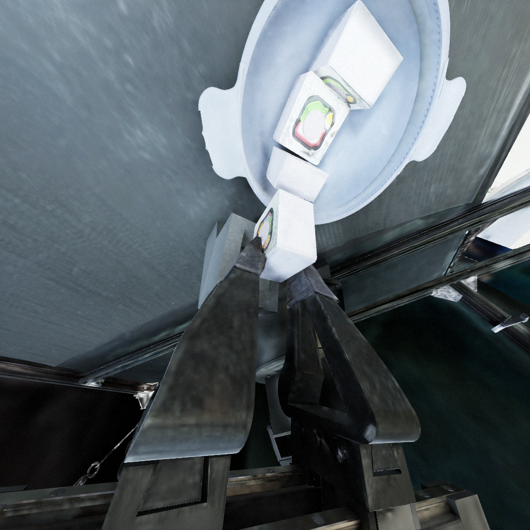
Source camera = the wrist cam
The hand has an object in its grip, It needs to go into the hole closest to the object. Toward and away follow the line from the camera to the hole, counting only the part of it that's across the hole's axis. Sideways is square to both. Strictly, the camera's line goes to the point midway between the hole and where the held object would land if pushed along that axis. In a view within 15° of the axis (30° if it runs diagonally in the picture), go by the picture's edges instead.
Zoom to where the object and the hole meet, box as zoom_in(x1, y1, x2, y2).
zoom_in(210, 200, 330, 320)
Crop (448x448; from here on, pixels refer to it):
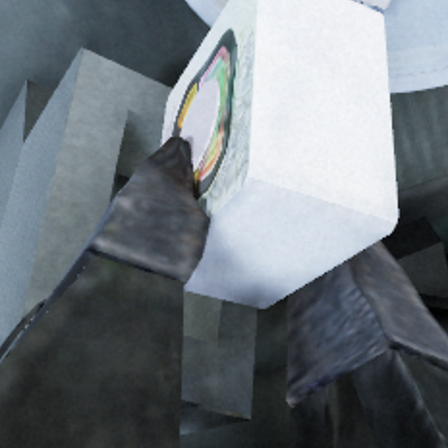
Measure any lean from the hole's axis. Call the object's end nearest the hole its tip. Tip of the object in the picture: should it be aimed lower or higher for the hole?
higher
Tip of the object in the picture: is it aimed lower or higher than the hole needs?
lower
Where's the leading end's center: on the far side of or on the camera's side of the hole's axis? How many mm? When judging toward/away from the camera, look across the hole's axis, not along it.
far side, 5.9 mm
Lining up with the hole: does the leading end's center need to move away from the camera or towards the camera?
towards
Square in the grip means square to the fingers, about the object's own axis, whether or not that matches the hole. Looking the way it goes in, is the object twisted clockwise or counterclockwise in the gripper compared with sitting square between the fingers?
It's twisted counterclockwise in the gripper.
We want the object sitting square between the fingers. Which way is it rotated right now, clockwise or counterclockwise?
Right now it's rotated counterclockwise, by 4°.
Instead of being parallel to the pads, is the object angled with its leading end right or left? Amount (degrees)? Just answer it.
right, 1°
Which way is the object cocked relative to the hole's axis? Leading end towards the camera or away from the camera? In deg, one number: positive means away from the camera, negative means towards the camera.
+4
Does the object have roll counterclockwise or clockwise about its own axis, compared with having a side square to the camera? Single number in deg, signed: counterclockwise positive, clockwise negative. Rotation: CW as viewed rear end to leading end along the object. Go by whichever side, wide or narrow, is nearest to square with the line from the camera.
+33
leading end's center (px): (211, 201)
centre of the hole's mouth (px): (171, 222)
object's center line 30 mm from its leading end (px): (298, 110)
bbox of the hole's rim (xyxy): [90, 109, 234, 344]
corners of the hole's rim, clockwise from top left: (126, 109), (234, 155), (219, 344), (90, 309)
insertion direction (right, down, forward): [-0.51, 0.34, 0.79]
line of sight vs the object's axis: 37°
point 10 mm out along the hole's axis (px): (198, 201)
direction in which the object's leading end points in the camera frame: [-0.41, 0.38, 0.83]
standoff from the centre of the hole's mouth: 6.1 mm
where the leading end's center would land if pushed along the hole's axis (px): (195, 213)
